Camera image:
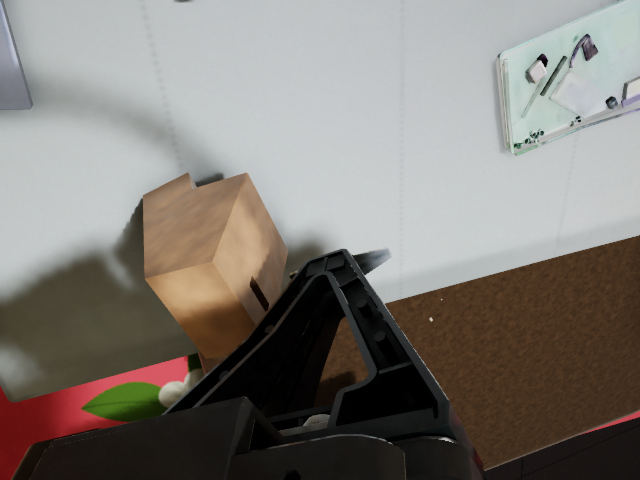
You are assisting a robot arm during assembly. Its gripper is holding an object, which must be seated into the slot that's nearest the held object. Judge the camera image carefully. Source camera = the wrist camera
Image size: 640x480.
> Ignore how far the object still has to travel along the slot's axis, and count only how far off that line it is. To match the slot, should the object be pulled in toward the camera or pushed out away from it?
Pushed out

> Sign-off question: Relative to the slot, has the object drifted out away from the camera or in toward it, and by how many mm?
In toward the camera, 1.6 mm

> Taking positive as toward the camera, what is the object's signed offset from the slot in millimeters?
+1.6 mm

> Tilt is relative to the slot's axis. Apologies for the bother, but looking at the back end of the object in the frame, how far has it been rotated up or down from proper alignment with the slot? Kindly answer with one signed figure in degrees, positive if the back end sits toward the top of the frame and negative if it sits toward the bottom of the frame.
+5°
